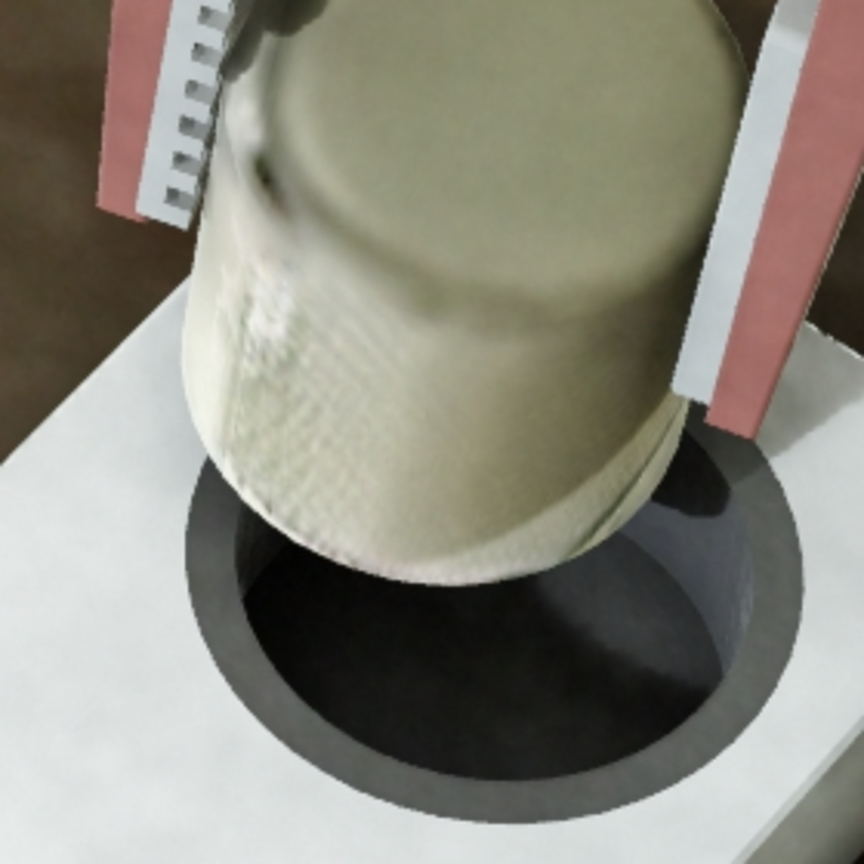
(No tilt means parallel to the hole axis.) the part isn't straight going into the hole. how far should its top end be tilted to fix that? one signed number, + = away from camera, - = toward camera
+2.7°
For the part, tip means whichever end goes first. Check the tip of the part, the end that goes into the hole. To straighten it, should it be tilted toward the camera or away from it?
Toward the camera
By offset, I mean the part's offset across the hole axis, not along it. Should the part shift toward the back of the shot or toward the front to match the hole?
Toward the front
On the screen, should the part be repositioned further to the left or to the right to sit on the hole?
It should be repositioned further to the right.
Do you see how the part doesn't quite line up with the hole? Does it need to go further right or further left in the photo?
It needs to go further right.
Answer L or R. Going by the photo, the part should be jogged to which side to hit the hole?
R
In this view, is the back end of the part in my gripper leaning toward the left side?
No
